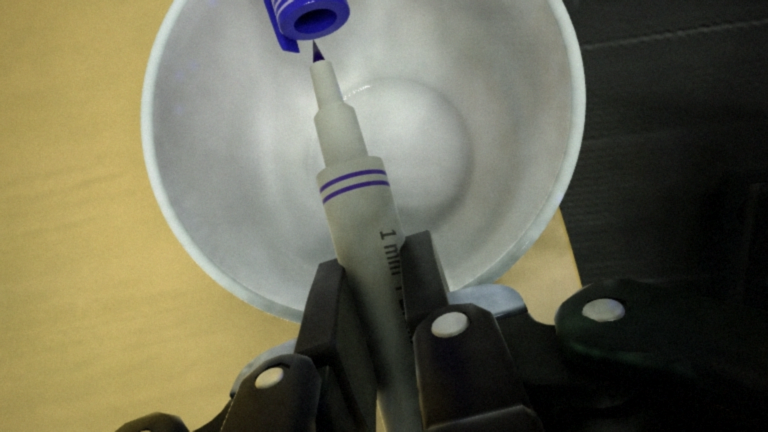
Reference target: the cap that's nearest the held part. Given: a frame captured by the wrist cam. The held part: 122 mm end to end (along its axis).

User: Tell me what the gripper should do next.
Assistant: Tilt the held part's rear end 6 deg to the far side, pivoting on its leading end. Move the held part 2 mm right and 2 mm to the far side. Then guide it straight in.
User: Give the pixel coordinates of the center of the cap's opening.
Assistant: (315,21)
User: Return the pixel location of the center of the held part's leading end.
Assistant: (312,37)
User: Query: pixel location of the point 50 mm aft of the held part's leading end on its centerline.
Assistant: (367,231)
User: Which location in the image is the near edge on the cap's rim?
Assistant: (312,10)
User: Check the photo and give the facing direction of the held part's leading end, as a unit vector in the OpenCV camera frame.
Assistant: [-0.27, -0.94, 0.20]
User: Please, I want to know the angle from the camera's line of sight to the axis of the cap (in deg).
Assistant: 62 deg
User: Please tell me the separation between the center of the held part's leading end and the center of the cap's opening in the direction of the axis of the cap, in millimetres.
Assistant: 5 mm
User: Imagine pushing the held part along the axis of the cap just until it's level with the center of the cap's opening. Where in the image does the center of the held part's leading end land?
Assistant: (307,20)
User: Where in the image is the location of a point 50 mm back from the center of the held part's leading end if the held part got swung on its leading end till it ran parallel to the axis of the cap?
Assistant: (372,233)
